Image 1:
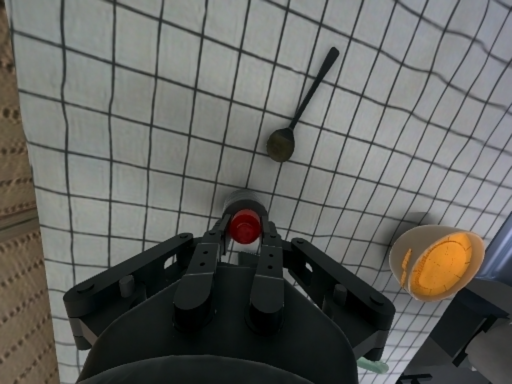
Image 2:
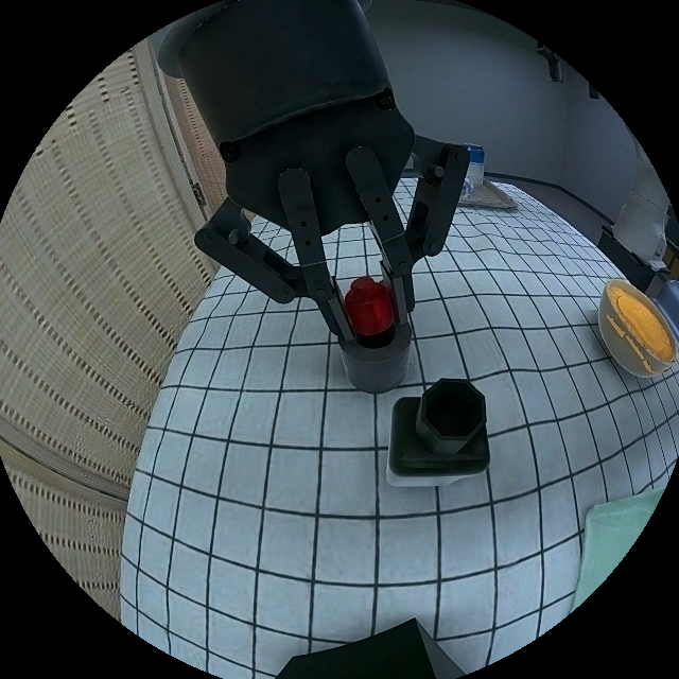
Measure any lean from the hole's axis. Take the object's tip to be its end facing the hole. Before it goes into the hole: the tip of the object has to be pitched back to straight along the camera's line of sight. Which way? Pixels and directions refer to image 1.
Toward the lens
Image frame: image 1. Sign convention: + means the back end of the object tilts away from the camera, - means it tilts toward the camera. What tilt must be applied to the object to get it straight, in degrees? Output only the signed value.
+11
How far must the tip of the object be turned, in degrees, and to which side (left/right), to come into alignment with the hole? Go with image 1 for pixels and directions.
6 degrees, left
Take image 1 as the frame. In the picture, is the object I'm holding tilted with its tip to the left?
No
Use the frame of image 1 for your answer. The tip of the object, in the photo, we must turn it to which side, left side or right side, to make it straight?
left
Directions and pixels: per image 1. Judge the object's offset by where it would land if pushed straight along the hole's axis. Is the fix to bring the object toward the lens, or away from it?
Away from the lens, 2.6 mm.
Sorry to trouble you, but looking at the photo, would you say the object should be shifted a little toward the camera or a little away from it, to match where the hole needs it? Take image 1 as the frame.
away
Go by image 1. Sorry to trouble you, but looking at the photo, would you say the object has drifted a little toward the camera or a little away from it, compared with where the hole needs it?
toward
